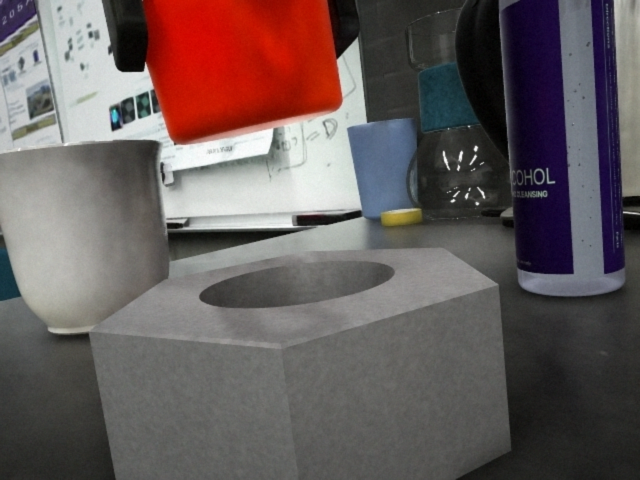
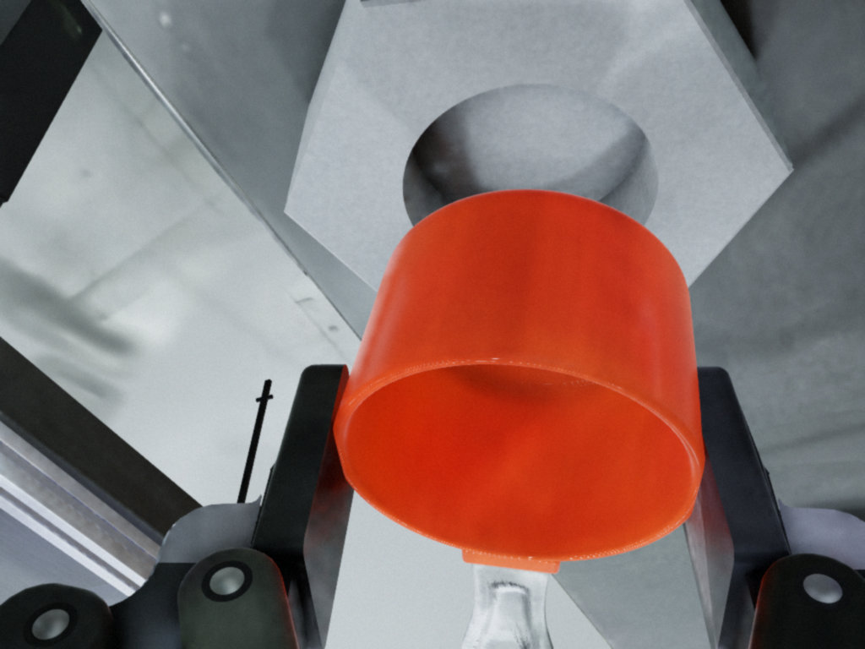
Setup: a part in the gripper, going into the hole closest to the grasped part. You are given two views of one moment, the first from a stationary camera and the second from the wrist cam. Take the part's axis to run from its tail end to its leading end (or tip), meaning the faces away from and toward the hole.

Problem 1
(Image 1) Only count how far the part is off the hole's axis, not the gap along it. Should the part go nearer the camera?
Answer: Yes

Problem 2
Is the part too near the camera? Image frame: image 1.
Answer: No

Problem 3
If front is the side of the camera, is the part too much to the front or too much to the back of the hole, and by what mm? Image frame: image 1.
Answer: Too much to the back, 12.9 mm.

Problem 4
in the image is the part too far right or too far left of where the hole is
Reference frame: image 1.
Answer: too far left

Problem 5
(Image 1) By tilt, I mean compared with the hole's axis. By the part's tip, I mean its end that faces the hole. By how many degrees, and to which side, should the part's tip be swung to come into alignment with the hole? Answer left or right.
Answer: 5.8 degrees, left

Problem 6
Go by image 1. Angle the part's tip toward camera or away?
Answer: toward

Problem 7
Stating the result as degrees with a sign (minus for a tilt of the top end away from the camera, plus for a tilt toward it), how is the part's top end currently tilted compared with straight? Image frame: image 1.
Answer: +3.0°
